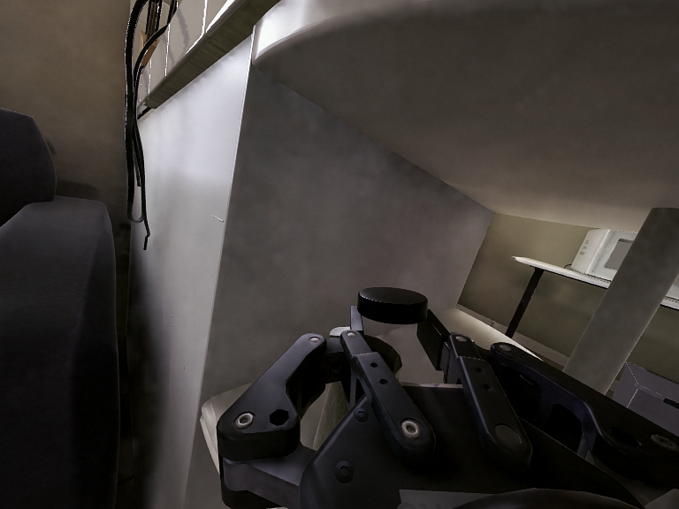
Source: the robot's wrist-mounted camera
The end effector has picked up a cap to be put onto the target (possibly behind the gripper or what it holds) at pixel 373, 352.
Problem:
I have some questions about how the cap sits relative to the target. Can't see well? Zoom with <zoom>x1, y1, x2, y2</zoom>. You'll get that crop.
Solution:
<zoom>290, 270, 420, 400</zoom>
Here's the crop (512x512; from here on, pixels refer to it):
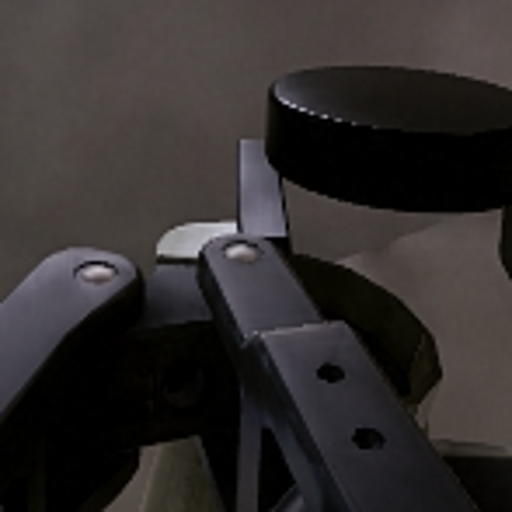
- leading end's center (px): (397, 163)
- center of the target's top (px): (327, 322)
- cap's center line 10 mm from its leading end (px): (400, 105)
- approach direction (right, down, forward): [-0.25, 0.94, 0.22]
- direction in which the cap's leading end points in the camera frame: [-0.04, 1.00, 0.09]
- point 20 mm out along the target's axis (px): (362, 217)
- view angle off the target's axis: 58°
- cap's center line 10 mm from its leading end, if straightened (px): (415, 110)
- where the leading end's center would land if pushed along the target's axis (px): (352, 300)

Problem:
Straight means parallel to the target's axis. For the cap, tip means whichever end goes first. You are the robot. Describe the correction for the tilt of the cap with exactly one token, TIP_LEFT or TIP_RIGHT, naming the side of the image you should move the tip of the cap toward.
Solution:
TIP_LEFT

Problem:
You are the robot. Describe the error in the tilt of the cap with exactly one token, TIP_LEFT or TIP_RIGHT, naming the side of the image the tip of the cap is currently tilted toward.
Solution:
TIP_RIGHT

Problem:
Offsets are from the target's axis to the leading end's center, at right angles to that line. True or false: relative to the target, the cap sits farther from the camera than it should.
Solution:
True

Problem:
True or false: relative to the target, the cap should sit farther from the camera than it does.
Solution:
False

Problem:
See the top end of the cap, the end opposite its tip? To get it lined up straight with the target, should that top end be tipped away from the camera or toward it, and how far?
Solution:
Toward the camera, 4 degrees.

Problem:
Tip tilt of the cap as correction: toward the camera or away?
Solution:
As correction, the tip should be tilted 4° away from the camera.

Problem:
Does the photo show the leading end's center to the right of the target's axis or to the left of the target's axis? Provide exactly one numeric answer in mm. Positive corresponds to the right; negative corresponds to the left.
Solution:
+3

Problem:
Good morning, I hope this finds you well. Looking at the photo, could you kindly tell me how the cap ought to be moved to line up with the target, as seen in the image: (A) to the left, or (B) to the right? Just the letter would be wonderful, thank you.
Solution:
A
